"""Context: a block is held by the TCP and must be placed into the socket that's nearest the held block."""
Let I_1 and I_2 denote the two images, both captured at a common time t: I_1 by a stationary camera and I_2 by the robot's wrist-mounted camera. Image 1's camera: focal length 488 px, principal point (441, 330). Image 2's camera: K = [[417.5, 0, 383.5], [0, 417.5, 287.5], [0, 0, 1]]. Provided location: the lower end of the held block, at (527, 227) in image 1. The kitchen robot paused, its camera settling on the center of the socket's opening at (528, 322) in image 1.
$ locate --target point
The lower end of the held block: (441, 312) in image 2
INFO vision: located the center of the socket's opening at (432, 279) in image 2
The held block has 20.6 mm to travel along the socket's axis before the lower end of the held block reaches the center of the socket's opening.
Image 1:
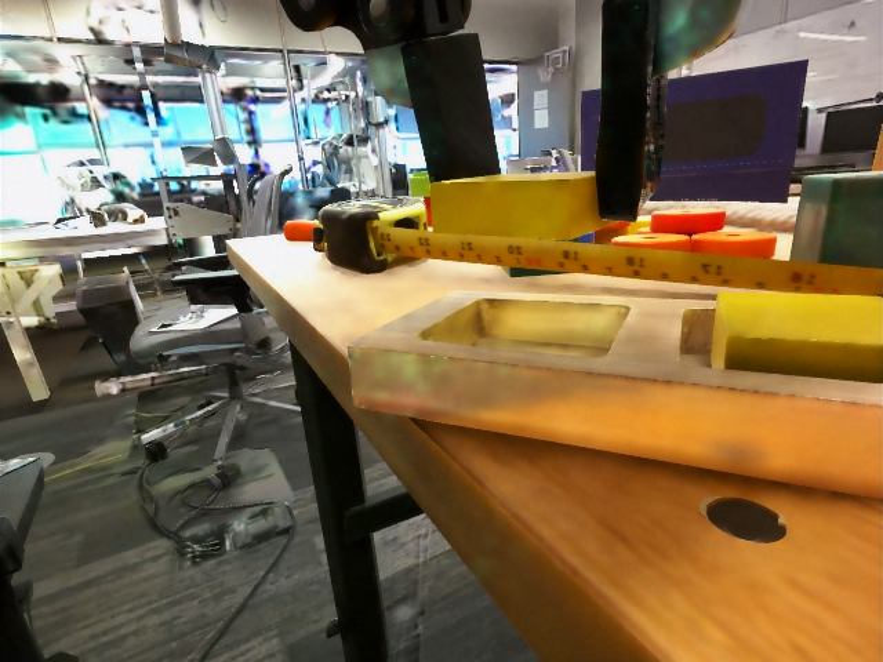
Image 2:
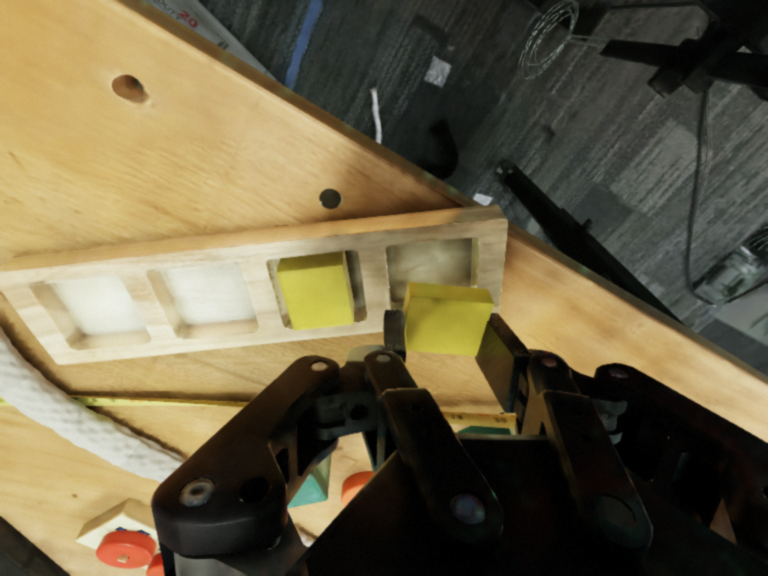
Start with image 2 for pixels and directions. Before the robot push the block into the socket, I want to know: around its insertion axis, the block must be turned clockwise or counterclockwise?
Counterclockwise
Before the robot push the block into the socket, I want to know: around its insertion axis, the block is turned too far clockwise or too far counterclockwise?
Too far clockwise
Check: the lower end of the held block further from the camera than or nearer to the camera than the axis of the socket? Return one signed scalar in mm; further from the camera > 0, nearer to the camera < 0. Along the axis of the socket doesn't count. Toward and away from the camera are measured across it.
+2.4
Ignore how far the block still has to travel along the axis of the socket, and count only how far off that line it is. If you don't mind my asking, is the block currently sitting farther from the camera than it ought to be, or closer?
farther
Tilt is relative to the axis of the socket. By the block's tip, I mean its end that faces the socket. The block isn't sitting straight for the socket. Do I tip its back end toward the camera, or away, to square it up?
Away
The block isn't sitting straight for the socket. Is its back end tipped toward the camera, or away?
Toward
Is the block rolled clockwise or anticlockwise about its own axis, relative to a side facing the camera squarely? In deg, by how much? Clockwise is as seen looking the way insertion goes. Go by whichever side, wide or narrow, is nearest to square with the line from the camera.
clockwise, 21 deg
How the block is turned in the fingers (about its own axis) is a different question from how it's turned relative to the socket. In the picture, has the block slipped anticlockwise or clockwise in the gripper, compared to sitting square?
clockwise
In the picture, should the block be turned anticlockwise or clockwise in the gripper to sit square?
anticlockwise
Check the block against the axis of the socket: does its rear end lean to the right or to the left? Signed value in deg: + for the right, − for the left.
-1
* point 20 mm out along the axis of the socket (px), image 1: (526, 231)
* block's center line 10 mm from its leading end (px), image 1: (527, 179)
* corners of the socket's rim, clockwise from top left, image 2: (384, 245), (479, 236), (475, 309), (391, 318)
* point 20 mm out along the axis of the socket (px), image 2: (439, 306)
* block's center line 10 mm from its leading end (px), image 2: (445, 327)
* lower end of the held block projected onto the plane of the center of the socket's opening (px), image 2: (434, 283)
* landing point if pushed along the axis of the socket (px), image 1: (529, 319)
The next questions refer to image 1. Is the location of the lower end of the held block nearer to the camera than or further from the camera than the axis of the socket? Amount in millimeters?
further, 2.4 mm
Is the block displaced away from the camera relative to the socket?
Yes
